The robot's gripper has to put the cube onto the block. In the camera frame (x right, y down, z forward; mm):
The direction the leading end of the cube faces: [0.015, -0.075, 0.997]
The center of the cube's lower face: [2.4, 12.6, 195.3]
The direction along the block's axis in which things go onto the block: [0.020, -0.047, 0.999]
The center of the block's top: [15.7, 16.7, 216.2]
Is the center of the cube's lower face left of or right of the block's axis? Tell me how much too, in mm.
12.9 mm left
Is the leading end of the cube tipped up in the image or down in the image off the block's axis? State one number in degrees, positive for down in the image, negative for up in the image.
-2
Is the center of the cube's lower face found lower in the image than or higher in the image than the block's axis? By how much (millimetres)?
5.0 mm higher
